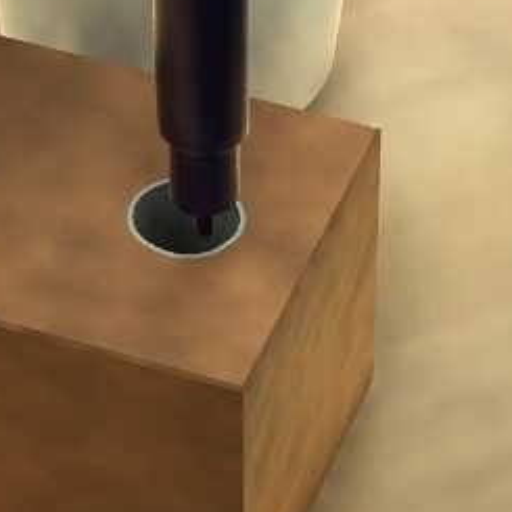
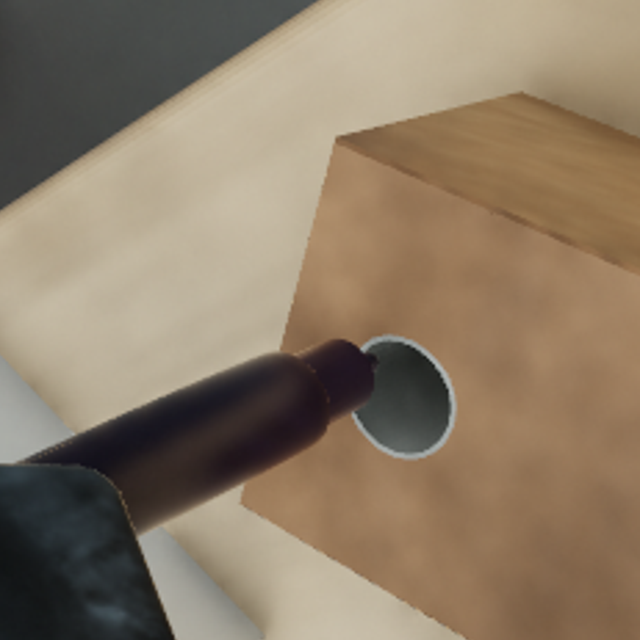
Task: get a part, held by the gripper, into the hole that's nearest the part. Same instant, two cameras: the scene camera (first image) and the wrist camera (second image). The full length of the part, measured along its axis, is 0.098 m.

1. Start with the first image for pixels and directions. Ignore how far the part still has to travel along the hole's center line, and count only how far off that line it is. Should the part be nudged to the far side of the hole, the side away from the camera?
Yes
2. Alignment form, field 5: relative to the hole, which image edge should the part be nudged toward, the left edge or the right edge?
Left edge
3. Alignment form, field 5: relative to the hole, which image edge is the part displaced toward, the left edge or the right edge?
Right edge
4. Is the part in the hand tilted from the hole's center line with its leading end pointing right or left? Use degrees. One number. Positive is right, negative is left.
0.5
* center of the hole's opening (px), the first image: (186, 216)
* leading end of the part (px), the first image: (205, 235)
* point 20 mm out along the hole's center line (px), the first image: (184, 104)
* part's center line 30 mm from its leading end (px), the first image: (200, 60)
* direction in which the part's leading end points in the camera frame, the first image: [0.01, 0.78, 0.62]
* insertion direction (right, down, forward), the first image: [0.00, 0.77, 0.63]
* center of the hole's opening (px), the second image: (398, 397)
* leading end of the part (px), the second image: (373, 360)
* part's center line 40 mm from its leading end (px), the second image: (177, 456)
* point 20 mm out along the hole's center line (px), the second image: (310, 442)
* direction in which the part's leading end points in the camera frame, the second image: [0.62, -0.31, 0.72]
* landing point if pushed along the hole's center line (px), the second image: (379, 357)
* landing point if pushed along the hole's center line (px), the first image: (205, 242)
